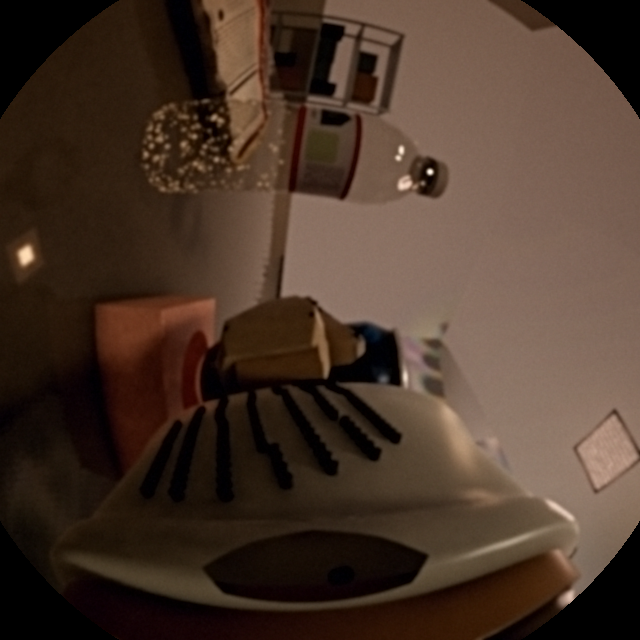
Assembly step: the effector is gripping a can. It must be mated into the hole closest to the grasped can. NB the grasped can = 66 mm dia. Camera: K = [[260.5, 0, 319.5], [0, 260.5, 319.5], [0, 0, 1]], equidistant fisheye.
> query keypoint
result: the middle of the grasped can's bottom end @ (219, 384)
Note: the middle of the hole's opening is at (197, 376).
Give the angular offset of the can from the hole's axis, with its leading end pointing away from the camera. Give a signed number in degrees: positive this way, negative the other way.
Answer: +24
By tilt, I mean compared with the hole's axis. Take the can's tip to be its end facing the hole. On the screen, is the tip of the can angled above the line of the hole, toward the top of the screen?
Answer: No
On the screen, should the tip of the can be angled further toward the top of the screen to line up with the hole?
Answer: Yes
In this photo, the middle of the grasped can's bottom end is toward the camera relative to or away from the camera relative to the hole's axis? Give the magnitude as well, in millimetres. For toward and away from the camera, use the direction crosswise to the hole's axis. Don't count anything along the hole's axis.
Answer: Hard to tell from this view: somewhere between 8.0 mm toward and 3.0 mm away. A closer look or another angle would help.
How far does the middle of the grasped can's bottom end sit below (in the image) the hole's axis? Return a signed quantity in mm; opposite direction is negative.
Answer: +3.5
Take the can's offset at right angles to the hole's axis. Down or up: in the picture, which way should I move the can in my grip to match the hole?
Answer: up
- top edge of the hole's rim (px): (202, 330)
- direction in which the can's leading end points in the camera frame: [-0.97, 0.12, 0.23]
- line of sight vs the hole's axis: 73°
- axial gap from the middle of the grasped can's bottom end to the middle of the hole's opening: 18.1 mm
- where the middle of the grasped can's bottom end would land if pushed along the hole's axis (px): (195, 381)
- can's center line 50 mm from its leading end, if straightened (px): (289, 389)
